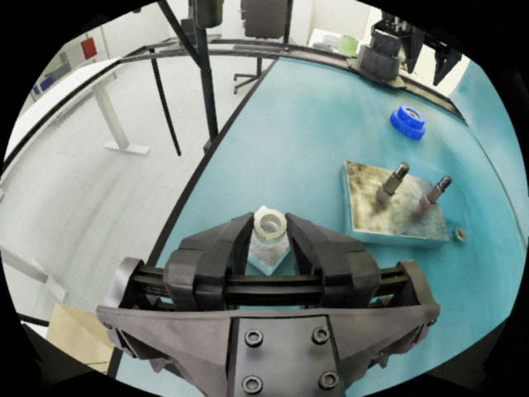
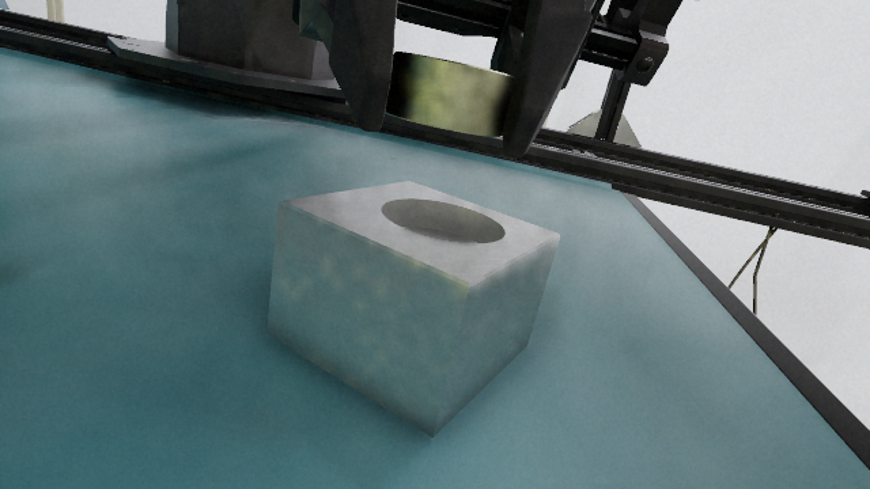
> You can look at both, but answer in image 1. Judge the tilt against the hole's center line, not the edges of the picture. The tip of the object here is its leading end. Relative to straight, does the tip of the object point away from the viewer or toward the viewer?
away
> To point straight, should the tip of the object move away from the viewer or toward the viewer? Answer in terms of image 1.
toward
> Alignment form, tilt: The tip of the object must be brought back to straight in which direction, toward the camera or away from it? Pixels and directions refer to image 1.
The tip must be brought back 2.4° toward the camera.
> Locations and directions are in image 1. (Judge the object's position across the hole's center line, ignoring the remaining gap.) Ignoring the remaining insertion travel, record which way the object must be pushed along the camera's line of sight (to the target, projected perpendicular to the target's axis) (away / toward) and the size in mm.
Away, 4 mm
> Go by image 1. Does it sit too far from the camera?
No.
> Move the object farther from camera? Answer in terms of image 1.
Yes
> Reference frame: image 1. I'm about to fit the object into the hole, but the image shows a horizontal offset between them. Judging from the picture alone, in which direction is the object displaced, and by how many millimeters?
Right, 4 mm.
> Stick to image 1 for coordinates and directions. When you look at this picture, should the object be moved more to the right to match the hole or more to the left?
left
